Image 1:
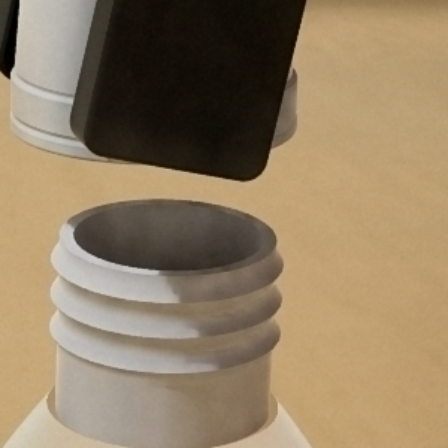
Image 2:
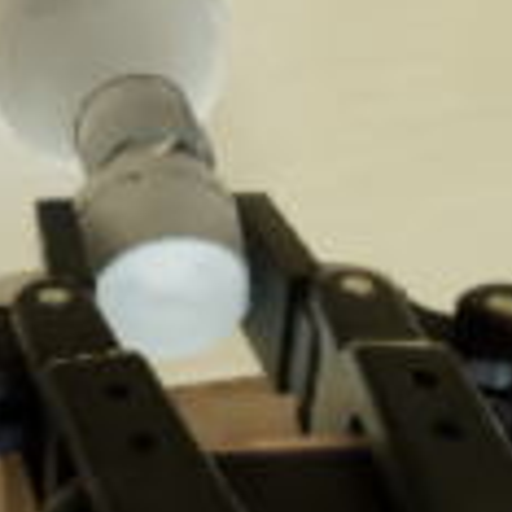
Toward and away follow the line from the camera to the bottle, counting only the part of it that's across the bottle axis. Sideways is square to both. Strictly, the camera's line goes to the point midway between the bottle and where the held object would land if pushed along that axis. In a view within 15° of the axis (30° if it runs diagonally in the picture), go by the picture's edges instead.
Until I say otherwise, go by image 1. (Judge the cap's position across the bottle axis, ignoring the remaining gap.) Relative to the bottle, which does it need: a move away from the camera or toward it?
toward

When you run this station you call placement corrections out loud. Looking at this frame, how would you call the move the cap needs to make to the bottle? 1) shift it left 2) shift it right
2

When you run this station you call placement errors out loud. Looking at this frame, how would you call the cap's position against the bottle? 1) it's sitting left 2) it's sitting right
1

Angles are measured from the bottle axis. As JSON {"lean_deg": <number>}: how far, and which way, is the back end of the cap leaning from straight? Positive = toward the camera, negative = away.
{"lean_deg": -4}

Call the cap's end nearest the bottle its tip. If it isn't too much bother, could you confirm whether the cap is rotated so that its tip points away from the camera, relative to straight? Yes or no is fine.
No
